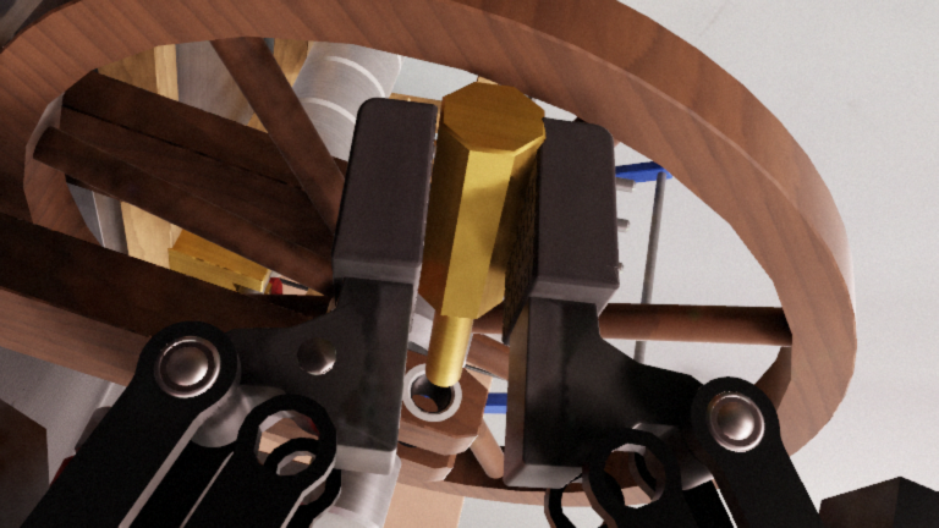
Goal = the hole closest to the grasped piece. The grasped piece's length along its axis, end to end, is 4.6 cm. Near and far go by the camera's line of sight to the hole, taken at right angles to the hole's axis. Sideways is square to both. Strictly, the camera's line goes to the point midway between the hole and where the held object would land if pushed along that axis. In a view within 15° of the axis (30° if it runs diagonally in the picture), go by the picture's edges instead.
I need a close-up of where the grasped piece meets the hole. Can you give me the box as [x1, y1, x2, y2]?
[310, 170, 590, 450]
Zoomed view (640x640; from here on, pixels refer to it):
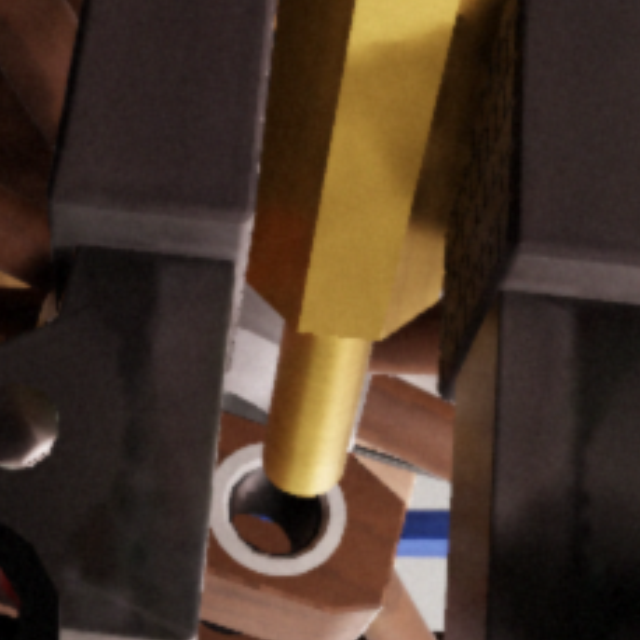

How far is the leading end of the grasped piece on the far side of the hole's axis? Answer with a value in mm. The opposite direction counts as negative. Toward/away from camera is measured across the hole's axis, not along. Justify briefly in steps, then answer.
Leading end at (301, 467), hole at (276, 508)
Gap along the axis ≈ 7.2 mm
Pushed straight in, it lands at (278, 514)
Its miss has a component of 4.1 px to the near side
Scale that way ≈ 14.46 px/mm
Offset = 4.1 / 14.46 = 0.3 mm
Answer: -0.3

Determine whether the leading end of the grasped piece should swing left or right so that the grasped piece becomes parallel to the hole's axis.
Left

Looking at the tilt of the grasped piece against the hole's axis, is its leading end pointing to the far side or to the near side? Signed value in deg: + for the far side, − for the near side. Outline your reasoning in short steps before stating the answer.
Leading end at (301, 467)
30 mm back along its center line: (367, 133)
If it were straight, that would be at (430, 204)
The difference has a component of 41.0 px to the far side
At about 17.0 px/mm, that's 41.0 / 17.0 = 2.4 mm
Its back end leans asin(2.4 / 30) = 5° that way, so its leading end points to the near side
Answer: -5

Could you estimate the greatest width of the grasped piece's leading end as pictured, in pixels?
83 px

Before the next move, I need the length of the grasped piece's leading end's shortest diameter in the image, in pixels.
70 px

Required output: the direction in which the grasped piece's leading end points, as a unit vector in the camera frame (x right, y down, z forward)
[-0.13, 0.64, 0.76]

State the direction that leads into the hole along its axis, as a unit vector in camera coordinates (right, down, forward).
[-0.23, 0.52, 0.82]

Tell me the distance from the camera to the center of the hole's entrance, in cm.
12.0 cm

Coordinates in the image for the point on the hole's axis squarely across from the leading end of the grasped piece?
(299, 461)
